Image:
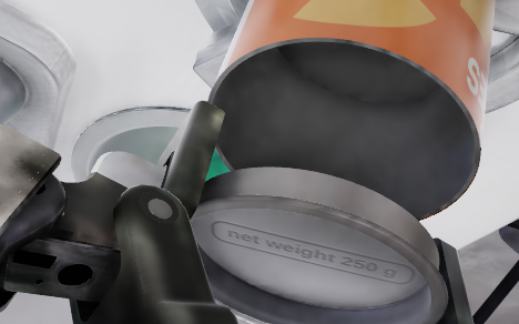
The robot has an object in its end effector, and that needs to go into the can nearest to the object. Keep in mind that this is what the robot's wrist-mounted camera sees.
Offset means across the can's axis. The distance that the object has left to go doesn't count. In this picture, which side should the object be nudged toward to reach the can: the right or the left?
It should be nudged toward the right.

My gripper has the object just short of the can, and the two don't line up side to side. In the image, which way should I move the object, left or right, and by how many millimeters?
Right, 1 mm

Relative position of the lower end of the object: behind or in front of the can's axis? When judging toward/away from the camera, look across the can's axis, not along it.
Behind

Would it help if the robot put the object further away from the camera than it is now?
No

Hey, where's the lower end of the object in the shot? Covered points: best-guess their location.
(308,248)

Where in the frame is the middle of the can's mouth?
(337,148)

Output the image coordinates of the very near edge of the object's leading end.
(327,174)

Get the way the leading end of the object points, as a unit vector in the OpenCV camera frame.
[0.23, -0.84, 0.49]

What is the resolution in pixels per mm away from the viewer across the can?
2.8

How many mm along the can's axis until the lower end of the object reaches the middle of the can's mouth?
21 mm

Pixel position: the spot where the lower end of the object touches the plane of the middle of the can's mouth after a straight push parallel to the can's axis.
(326,179)

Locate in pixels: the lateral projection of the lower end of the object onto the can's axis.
(319,220)
